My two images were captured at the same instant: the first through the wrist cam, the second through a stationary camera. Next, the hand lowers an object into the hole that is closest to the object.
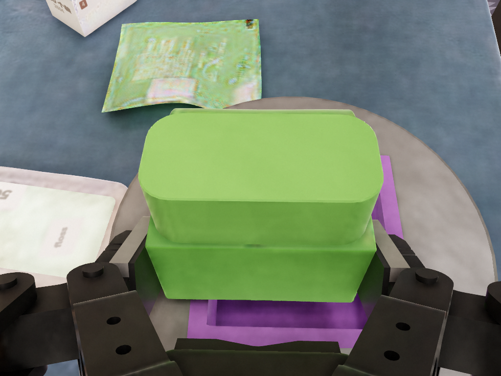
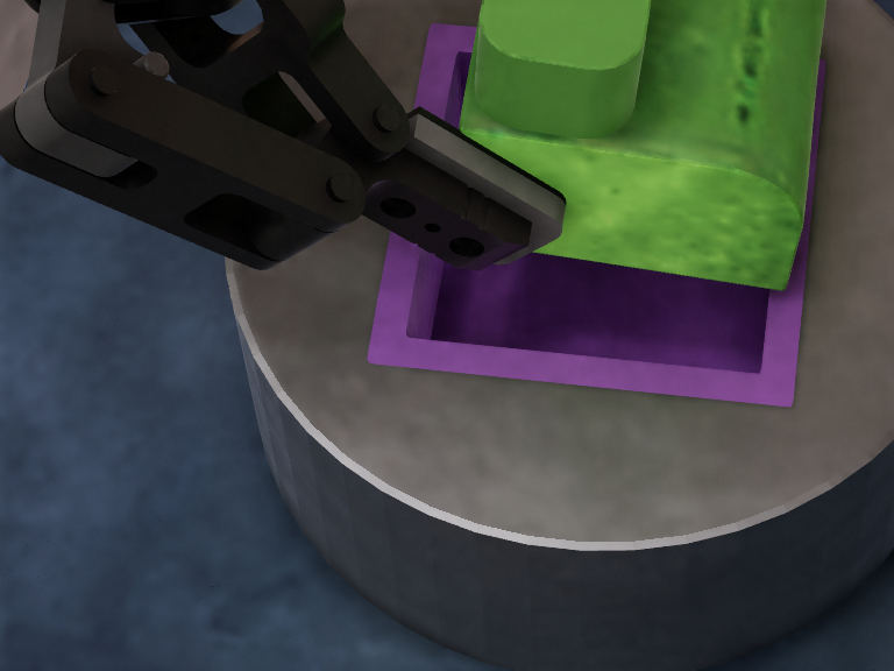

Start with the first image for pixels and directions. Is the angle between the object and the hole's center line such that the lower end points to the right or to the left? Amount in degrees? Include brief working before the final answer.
Lower end at x=260, y=221
50 mm back along its center line: x=260, y=131
If it were straight, that would be at x=262, y=142
The difference has a component of 3.4 px to the left
At about 3.45 px/mm, that's 3.4 / 3.45 = 1.0 mm
Its tail end leans asin(1.0 / 50) = 1° that way, so its lower end points to the right
=> Right, 1°
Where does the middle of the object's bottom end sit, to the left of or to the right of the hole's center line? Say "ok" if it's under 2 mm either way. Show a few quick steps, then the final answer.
Lower end at x=260, y=221, hole at x=299, y=239
Gap along the axis ≈ 5.0 mm
Pushed straight in, it lands at x=260, y=226
Its miss has a component of 40.2 px to the left
Scale that way ≈ 2.58 px/mm
Offset = 40.2 / 2.58 = 15.6 mm
=> Left
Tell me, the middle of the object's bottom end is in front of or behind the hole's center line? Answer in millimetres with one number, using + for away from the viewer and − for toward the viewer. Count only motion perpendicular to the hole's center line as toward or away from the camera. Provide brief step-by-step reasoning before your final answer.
The first image: lower end at x=260, y=221, hole at x=299, y=239
The second image: lower end at x=638, y=130, hole at x=602, y=206
Let g be the gap along the axis, d the offset away from the first image's camera, and s the offset to the right in the first image
s ≈ -15.6 mm
In the first image it looks 3.7 mm out along the axis: 0.42 g + 0.9 d + 0.1 s = 3.7
In the second image it looks 14.8 mm out along the axis: 0.55 g - 0.19 d - 0.81 s = 14.8
Solving: g = 5.1 mm, d = 3.5 mm
=> 3.5
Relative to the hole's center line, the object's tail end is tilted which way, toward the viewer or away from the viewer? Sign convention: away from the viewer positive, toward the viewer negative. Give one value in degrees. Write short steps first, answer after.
If it were straight, the object would be seen about 27° from end-on
It's seen about 31° from end-on
Its tail end leans 31 - 27 = 4° away from the viewer, so its lower end points toward the viewer
=> 4
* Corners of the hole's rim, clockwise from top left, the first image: x=217, y=165, x=376, y=167, x=400, y=330, x=206, y=326
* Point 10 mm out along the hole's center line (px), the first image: x=301, y=228
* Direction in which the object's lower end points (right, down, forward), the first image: [0.02, 0.58, 0.81]
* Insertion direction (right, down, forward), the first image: [0.01, 0.51, 0.86]
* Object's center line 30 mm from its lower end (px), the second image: x=653, y=37
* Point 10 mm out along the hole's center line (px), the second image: x=602, y=177
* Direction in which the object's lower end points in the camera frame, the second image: [-0.04, 0.51, 0.86]
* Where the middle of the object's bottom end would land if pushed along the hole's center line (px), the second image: x=637, y=144
